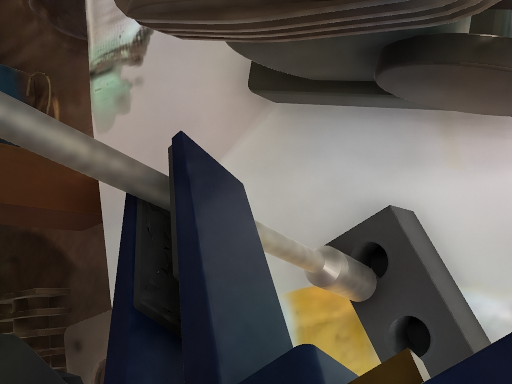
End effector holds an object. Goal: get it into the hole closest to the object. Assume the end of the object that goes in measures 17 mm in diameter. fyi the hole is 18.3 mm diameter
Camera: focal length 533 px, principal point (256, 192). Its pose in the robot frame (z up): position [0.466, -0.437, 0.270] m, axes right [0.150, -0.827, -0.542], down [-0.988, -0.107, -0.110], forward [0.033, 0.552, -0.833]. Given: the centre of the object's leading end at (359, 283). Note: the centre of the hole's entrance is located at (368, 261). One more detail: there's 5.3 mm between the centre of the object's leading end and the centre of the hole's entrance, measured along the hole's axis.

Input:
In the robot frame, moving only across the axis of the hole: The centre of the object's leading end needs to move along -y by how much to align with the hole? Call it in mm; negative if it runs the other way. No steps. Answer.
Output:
0.9
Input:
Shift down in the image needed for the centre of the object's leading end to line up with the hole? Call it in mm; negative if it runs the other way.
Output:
-9.4
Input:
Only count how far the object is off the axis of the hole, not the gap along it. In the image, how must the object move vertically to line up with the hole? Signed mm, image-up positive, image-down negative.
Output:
+9.4 mm
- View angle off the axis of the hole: 21°
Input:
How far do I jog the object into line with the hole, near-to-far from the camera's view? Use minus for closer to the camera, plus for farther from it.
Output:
-3.1 mm
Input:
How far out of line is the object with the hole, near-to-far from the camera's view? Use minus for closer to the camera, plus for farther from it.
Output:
+3.1 mm
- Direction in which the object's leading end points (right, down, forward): [0.56, 0.31, 0.77]
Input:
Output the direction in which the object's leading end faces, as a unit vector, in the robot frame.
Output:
[-0.20, -0.07, -0.98]
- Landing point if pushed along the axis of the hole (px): (363, 282)
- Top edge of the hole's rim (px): (367, 241)
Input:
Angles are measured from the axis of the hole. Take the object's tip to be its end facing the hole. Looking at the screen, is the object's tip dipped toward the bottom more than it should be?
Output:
Yes
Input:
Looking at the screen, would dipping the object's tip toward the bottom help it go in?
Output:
No
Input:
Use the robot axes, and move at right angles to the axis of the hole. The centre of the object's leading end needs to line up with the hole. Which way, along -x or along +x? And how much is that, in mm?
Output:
+x, 9.8 mm
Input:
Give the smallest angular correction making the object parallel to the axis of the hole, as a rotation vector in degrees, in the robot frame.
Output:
[4, -11, 0]
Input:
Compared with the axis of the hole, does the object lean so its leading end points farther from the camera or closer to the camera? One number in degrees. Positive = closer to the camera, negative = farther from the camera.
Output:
1
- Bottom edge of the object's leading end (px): (358, 302)
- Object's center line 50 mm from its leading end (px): (304, 259)
